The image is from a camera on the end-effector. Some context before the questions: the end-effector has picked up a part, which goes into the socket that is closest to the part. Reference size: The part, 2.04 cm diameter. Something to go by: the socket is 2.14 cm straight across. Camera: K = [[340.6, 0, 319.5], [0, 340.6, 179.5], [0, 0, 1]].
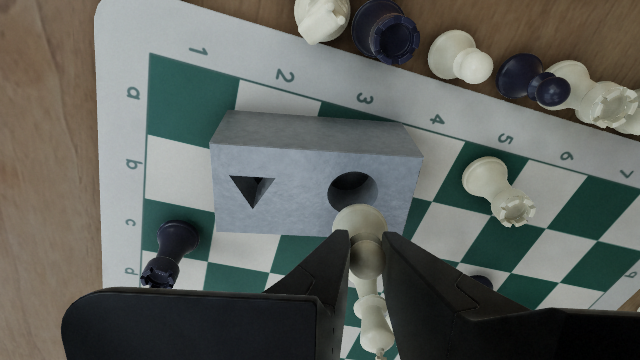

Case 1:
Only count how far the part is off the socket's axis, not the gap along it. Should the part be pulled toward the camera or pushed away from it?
pulled
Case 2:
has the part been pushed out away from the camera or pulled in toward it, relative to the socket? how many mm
pushed out away from the camera, 4 mm
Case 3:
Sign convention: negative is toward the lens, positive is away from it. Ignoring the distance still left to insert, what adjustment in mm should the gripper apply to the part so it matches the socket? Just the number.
-4
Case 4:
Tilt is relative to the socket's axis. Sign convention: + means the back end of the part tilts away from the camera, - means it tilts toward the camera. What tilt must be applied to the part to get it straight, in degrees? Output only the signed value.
+19
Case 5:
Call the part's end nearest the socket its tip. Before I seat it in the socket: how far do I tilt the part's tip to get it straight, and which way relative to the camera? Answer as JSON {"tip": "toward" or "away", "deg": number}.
{"tip": "toward", "deg": 19}
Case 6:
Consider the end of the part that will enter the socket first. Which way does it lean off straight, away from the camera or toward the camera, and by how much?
Away from the camera, 19°
